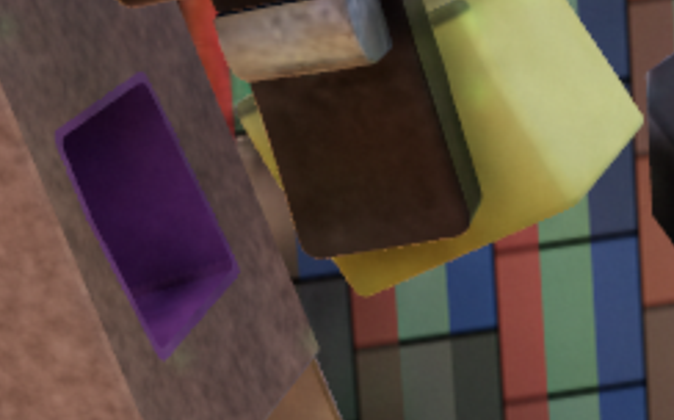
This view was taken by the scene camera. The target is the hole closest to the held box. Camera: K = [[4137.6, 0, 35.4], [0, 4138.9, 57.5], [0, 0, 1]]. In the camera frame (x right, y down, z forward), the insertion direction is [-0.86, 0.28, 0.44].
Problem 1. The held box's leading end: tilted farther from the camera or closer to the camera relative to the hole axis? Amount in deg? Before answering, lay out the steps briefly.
If it were straight, the held box would be seen about 67° from end-on
It's seen about 64° from end-on
Its rear end leans 67 - 64 = 3° closer to the camera, so its leading end points farther from the camera
Answer: Farther, 3 degrees
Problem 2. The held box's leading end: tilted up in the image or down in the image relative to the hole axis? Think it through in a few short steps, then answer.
Leading end at (328, 167)
30 mm back along its center line: (528, 74)
If it were straight, that would be at (544, 102)
The difference has a component of 31.3 px up in the image
At about 8.15 px/mm, that's 31.3 / 8.15 = 3.8 mm
Its rear end leans asin(3.8 / 30) = 7° that way, so its leading end points down in the image
Answer: Down
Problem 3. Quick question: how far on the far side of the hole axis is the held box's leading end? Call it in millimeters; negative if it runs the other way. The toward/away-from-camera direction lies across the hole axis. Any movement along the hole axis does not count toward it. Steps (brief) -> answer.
Leading end at (328, 167), hole at (149, 206)
Gap along the axis ≈ 25.3 mm
Pushed straight in, it lands at (154, 219)
Its miss has a component of 0.5 px farther from the camera
Scale that way ≈ 3.28 px/mm
Offset = 0.5 / 3.28 = 0.2 mm
Answer: +0.2
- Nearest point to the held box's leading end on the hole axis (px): (323, 153)
